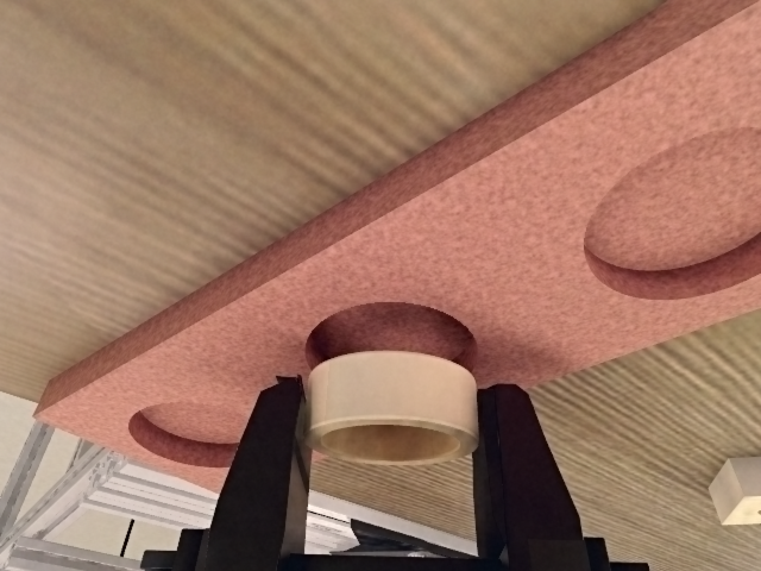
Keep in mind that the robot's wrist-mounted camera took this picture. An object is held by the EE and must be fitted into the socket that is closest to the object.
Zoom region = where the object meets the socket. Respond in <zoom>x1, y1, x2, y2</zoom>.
<zoom>280, 190, 600, 510</zoom>
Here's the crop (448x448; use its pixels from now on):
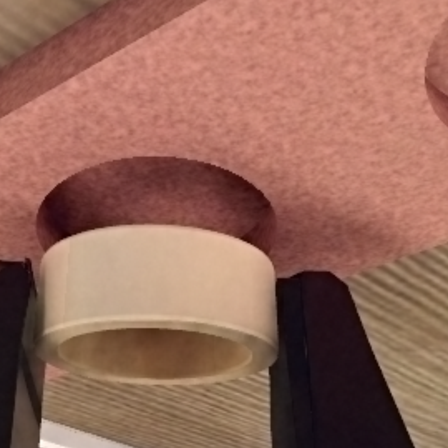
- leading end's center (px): (157,269)
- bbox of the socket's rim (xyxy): [35, 156, 277, 295]
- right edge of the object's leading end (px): (274,272)
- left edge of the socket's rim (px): (35,233)
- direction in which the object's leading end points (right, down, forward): [0.03, -0.86, 0.50]
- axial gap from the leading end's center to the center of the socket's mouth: 9 mm
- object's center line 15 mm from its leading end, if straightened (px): (157,349)
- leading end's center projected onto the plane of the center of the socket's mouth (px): (157,225)
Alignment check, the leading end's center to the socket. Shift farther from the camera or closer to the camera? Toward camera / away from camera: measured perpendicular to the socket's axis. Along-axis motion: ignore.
farther
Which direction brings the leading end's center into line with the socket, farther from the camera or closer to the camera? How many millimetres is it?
farther, 3 mm
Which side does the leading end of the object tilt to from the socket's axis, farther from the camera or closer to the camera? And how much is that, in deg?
closer, 11°
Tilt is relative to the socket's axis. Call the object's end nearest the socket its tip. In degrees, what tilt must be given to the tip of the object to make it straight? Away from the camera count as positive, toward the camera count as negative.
+11°
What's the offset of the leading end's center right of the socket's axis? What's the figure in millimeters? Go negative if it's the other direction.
0
